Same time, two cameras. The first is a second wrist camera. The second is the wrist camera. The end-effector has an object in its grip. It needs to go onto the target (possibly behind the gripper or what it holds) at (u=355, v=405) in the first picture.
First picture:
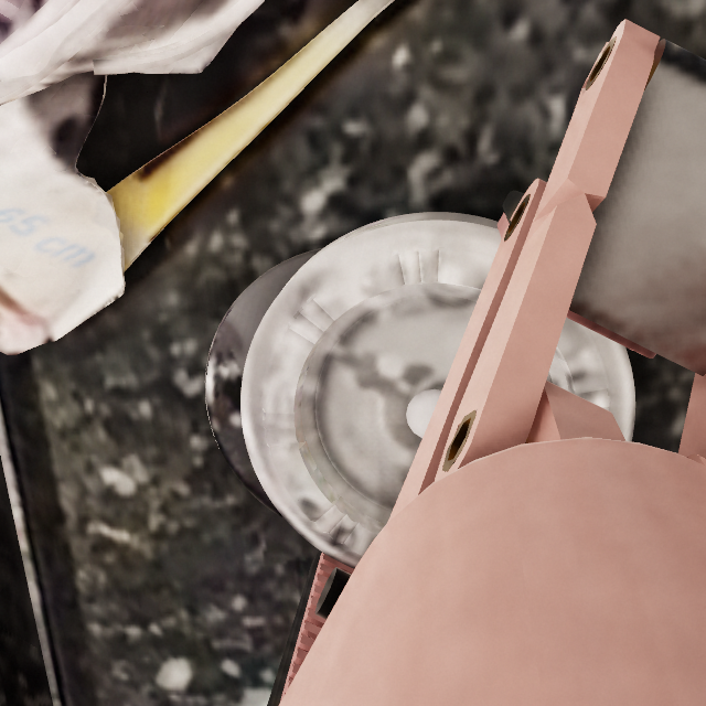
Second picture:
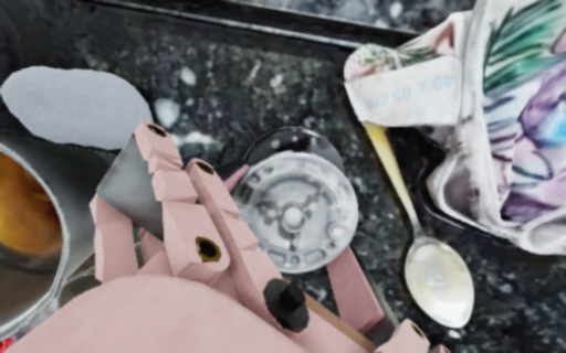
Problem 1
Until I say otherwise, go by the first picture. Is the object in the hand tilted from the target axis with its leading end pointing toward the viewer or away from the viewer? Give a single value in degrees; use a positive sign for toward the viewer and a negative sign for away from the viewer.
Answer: -1
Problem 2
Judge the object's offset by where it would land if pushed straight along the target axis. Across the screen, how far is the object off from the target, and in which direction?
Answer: 15.7 mm to the right
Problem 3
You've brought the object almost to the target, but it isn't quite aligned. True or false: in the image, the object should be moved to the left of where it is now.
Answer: True
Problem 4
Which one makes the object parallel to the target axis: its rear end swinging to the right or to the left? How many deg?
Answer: Left, 3°
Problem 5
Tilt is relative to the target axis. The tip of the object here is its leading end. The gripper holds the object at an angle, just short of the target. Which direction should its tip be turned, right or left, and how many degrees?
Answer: Right, 3 degrees
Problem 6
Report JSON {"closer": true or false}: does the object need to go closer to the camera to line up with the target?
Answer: {"closer": false}
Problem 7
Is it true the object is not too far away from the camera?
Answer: Yes
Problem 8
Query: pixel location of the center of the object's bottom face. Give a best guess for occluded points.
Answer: [433, 396]
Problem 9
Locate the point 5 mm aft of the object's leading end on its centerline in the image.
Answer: [433, 404]
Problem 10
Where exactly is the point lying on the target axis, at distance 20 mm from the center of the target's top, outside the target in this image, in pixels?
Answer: [340, 442]
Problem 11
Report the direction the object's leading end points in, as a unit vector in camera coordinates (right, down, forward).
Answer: [0.09, -0.30, 0.95]
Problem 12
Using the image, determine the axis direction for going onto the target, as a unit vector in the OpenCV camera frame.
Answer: [0.15, -0.30, 0.94]
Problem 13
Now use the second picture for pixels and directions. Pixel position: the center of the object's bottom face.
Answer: [292, 209]
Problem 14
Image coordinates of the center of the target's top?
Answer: [292, 181]
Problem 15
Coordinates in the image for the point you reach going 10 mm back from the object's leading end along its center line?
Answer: [293, 215]
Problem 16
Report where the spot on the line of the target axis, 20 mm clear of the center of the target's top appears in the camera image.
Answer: [292, 187]
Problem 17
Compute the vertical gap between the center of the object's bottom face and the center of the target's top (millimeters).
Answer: 4.6 mm
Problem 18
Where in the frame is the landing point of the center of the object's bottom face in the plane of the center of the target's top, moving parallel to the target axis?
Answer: [292, 207]
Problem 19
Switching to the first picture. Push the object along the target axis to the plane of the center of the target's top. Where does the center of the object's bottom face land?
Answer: [435, 388]
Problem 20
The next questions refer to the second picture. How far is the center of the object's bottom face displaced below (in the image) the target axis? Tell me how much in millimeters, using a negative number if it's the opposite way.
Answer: 18.1
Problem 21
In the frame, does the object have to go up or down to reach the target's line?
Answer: It has to go up in the frame.
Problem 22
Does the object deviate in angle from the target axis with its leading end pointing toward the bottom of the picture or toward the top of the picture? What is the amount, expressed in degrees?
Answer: Up, 3°
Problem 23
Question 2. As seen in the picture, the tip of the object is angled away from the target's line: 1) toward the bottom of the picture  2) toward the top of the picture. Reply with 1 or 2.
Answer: 2
